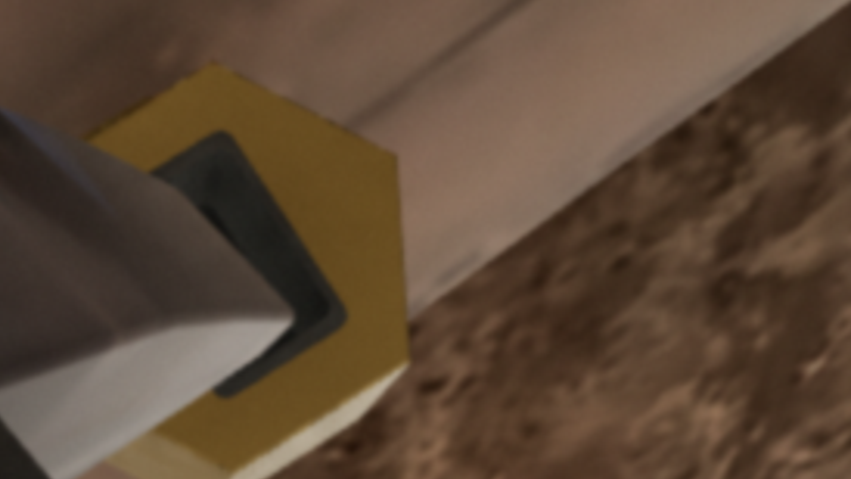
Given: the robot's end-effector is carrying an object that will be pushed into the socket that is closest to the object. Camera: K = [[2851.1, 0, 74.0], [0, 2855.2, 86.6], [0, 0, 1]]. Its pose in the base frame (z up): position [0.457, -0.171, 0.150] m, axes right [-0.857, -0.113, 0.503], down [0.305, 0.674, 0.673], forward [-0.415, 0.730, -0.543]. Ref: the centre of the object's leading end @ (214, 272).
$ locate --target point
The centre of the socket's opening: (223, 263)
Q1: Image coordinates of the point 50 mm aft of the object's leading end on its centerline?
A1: (81, 303)

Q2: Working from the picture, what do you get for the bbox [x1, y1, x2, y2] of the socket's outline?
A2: [112, 144, 335, 384]

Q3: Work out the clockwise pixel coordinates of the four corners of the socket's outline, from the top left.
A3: (112, 214), (225, 144), (335, 312), (221, 384)

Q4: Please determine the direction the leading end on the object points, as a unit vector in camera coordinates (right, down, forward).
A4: [0.22, 0.02, 0.98]

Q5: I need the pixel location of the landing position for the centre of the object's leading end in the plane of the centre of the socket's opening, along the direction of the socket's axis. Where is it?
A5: (210, 281)

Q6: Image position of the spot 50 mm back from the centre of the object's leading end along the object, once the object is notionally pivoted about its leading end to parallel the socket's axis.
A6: (257, 142)

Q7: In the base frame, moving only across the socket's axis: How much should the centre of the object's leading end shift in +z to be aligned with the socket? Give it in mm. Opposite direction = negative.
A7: -1

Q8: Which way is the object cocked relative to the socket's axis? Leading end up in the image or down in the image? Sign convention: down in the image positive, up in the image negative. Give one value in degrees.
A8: -12

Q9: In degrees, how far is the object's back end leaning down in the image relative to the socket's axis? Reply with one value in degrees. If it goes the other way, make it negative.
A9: 12

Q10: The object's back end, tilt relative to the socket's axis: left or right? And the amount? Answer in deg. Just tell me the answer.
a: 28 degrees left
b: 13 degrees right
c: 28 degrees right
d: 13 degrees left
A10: d

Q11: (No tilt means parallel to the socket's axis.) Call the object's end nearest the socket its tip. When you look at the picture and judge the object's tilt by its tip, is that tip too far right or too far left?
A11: The tip is too far right.

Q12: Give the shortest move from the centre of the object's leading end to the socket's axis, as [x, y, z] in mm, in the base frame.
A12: [-1.5, -0.9, -0.7]

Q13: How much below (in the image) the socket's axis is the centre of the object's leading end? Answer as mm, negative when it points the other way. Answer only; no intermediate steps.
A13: 2

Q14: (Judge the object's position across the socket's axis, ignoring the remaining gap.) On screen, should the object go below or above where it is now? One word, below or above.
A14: above

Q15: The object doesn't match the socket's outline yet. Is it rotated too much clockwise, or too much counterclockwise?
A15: It's rotated too much counterclockwise.

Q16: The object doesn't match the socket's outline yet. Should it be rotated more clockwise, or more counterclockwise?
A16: It should be rotated more clockwise.

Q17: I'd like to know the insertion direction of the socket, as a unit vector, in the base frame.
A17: [-0.33, 0.87, -0.38]
